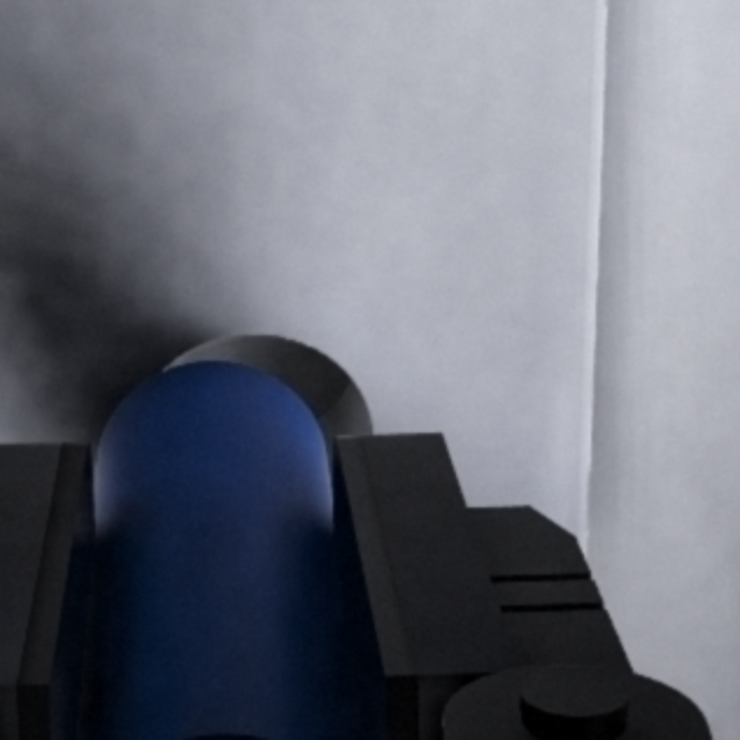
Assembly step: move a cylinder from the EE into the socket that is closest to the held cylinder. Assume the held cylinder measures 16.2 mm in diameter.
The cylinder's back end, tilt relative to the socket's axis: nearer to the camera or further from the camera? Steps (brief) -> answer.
Leading end at [211, 464]
30 mm back along its center line: [218, 686]
If it were straight, that would be at [214, 738]
The difference has a component of 49.9 px nearer to the camera
At about 14.06 px/mm, that's 49.9 / 14.06 = 3.5 mm
Its back end leans asin(3.5 / 30) = 7° that way, so its leading end points further from the camera
Answer: nearer
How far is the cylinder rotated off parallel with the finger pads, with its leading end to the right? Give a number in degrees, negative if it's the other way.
0
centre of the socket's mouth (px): [252, 440]
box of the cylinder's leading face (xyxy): [97, 358, 326, 569]
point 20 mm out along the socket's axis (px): [259, 605]
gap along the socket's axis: 3.0 mm
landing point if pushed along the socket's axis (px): [211, 442]
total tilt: 7°
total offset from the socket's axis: 3.0 mm
